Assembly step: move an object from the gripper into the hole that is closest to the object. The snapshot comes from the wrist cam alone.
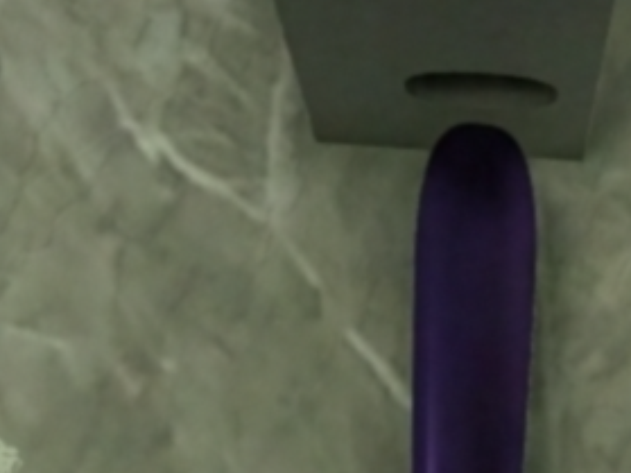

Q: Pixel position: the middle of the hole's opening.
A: (481, 90)

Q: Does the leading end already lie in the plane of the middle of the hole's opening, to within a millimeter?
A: no

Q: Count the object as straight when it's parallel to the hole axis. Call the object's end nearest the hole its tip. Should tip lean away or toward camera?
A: toward

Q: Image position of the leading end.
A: (478, 126)

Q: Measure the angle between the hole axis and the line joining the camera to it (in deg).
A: 61.4

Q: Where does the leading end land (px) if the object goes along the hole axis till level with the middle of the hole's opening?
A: (481, 73)

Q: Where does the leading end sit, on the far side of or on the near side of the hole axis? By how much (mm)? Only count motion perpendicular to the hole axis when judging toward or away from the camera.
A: 4.5 mm to the near side

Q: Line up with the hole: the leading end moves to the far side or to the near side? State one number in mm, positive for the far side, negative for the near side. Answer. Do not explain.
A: 4.5
